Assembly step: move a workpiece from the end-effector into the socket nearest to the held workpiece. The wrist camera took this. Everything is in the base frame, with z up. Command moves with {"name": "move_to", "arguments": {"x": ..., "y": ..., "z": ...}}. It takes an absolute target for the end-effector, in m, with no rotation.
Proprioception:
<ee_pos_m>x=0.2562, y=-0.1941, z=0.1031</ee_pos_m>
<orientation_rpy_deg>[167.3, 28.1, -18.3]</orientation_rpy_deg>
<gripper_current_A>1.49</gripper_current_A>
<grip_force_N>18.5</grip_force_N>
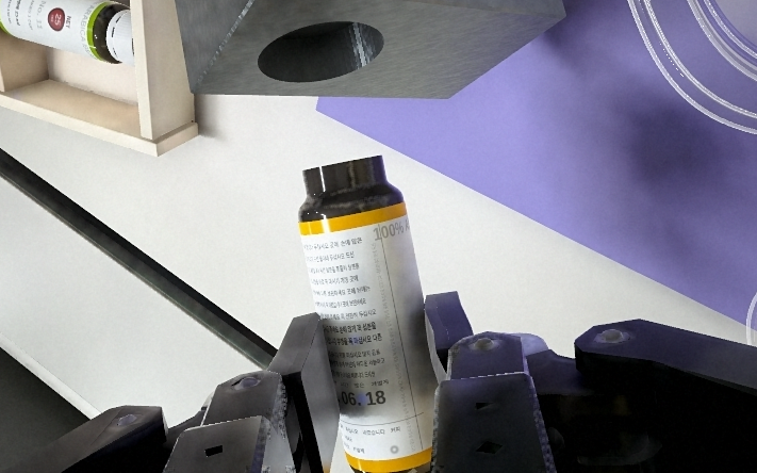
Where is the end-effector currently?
x=0.2562, y=-0.1941, z=0.1031
